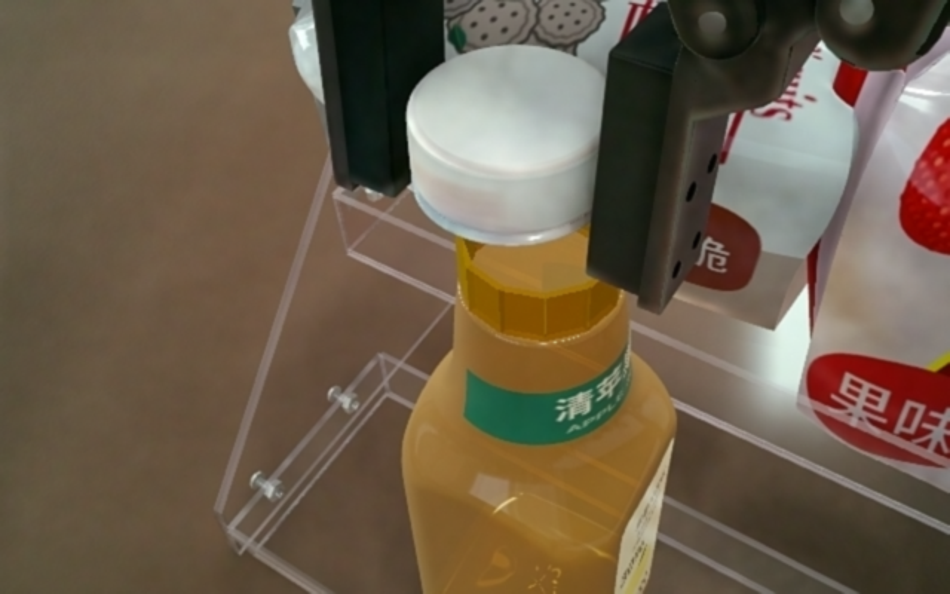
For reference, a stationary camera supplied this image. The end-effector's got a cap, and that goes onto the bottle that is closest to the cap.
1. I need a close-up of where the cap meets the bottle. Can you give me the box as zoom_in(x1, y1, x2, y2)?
zoom_in(290, 40, 690, 440)
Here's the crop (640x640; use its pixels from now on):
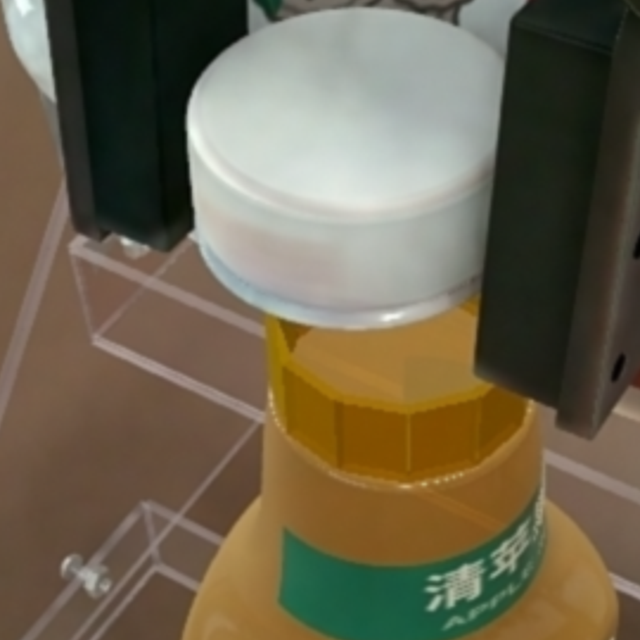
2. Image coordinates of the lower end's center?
(358, 216)
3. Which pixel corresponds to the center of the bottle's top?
(402, 309)
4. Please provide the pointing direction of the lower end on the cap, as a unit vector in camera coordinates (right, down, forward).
[0.04, 0.67, 0.74]
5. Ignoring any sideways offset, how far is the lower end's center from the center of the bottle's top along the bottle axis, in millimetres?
8.4 mm
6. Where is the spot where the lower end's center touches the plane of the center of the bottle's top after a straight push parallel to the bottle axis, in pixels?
(359, 268)
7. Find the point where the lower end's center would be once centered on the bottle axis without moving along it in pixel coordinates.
(402, 258)
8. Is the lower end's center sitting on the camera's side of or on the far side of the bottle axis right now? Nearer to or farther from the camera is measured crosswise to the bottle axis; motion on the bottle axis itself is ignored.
Far side
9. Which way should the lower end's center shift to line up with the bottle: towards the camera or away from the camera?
Towards
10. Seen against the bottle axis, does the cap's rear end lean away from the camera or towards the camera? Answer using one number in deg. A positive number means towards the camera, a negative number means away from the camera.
-1
